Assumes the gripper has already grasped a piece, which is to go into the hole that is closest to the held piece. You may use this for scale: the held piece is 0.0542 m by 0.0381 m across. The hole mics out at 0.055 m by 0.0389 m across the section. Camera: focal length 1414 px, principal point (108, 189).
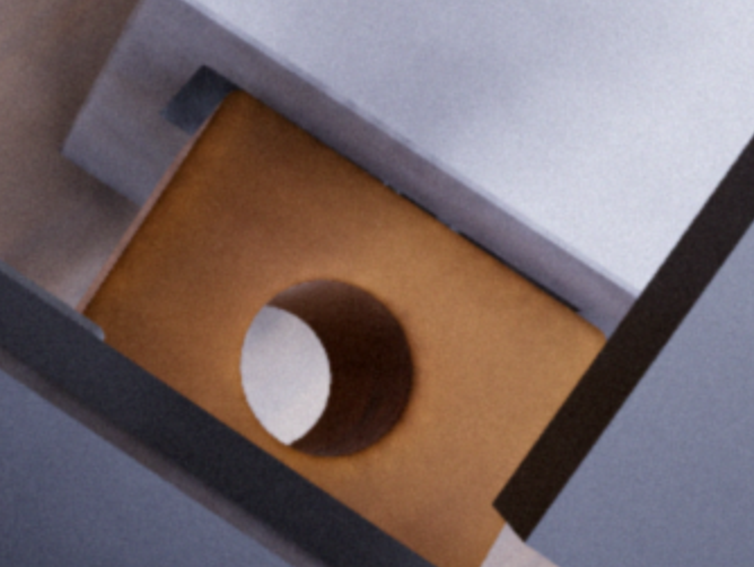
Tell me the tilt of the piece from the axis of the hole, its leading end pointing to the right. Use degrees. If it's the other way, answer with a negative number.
+1
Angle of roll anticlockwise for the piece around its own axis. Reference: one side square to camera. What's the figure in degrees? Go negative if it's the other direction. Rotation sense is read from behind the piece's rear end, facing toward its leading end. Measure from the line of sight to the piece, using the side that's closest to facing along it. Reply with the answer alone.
-10
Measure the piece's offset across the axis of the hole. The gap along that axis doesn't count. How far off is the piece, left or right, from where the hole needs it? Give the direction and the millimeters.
5.0 mm right
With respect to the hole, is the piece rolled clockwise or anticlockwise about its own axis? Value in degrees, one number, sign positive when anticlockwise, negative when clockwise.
+2
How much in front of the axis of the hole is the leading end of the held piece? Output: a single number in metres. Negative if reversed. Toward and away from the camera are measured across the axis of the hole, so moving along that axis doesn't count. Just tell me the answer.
+0.0024
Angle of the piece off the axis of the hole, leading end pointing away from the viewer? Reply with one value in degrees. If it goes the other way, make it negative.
+3
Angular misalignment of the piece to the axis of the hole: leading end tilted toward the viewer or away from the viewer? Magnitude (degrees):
3° away
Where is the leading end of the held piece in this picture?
(378, 230)
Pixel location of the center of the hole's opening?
(350, 203)
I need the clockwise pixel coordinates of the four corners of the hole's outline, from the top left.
(203, 63), (584, 312), (469, 317), (158, 114)
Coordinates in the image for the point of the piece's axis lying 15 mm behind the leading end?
(319, 325)
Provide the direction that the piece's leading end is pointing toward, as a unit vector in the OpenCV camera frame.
[0.55, -0.81, 0.19]
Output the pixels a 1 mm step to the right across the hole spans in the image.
7.6
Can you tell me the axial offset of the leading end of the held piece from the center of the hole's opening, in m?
0.0017
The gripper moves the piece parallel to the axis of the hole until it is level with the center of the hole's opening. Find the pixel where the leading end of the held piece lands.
(385, 219)
